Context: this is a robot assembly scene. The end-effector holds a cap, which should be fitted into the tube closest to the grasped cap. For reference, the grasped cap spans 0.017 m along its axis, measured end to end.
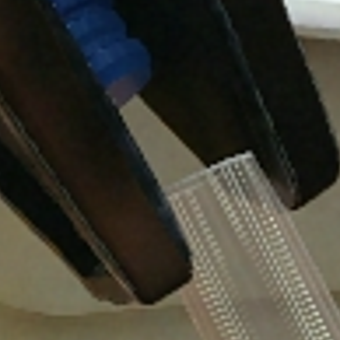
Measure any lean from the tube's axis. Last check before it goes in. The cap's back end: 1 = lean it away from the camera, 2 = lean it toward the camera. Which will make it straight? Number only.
2
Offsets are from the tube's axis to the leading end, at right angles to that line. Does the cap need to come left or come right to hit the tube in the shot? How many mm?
Right, 3.6 mm
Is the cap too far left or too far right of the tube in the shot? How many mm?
Left, 3.6 mm
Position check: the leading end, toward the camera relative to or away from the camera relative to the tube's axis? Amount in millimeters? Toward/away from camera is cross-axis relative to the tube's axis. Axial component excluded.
Hard to tell from this view: probably between 3.0 mm toward and 13.0 mm away. I'd look again from closer, or from another side.
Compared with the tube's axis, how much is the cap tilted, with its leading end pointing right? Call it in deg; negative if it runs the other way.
12
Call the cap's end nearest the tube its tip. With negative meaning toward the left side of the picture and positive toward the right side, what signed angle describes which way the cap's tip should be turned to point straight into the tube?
-12°
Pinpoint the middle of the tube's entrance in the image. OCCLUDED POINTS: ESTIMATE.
(196, 179)
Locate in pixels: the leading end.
(115, 97)
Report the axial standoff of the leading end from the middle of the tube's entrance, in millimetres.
10.6
